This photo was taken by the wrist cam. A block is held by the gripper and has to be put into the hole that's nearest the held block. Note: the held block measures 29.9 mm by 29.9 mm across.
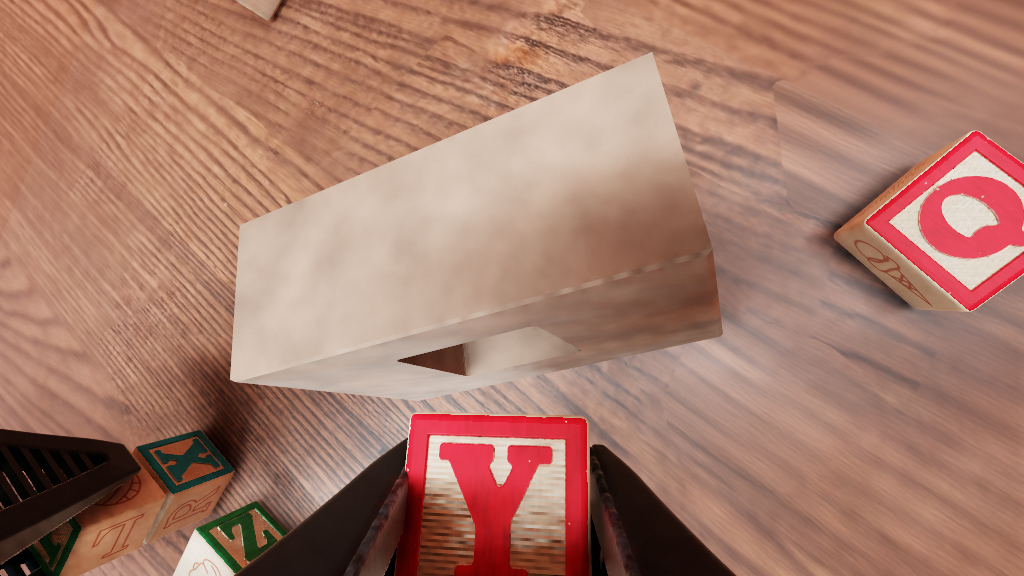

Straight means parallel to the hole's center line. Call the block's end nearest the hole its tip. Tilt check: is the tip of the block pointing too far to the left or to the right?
right
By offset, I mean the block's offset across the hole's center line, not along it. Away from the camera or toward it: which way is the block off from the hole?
toward
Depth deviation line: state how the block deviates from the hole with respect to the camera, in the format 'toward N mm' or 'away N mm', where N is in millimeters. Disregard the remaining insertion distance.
toward 8.3 mm
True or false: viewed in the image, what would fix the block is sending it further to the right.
False
